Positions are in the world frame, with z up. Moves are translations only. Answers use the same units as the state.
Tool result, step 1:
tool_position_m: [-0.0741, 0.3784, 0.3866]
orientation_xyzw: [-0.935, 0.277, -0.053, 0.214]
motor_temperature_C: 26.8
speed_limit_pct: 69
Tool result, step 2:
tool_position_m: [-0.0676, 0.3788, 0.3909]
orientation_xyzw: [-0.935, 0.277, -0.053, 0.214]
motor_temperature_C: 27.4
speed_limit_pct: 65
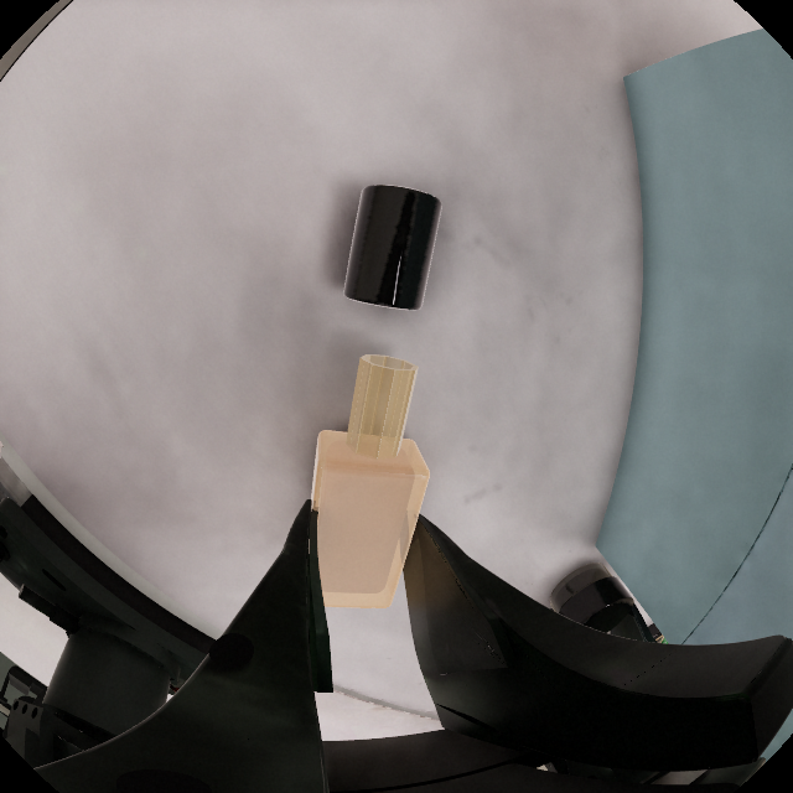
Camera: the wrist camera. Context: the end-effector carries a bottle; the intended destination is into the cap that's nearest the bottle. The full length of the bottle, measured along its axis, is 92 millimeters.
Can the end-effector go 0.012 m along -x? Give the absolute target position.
[-0.0796, 0.3788, 0.3909]
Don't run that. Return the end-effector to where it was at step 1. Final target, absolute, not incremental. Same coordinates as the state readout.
[-0.0741, 0.3784, 0.3866]
